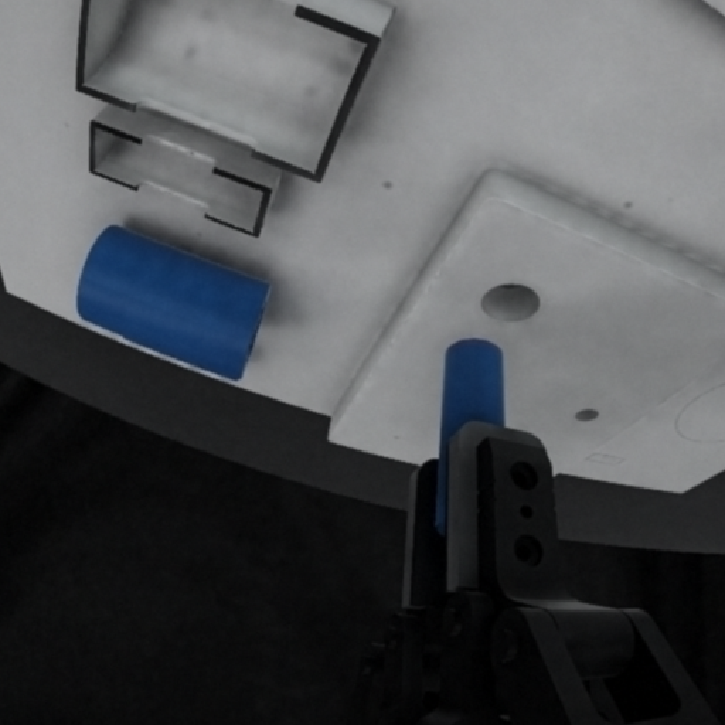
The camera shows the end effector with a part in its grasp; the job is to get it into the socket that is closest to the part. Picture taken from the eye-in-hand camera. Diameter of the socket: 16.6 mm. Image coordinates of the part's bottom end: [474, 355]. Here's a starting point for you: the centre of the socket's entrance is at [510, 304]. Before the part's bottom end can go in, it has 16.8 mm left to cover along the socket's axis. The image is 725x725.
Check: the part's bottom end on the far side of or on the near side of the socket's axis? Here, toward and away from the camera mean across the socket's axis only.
far side
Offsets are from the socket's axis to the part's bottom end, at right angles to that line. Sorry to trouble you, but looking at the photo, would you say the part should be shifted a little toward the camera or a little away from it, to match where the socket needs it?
toward
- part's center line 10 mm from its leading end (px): [473, 386]
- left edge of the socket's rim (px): [481, 304]
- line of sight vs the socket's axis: 49°
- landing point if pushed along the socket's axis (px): [475, 308]
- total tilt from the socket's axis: 1°
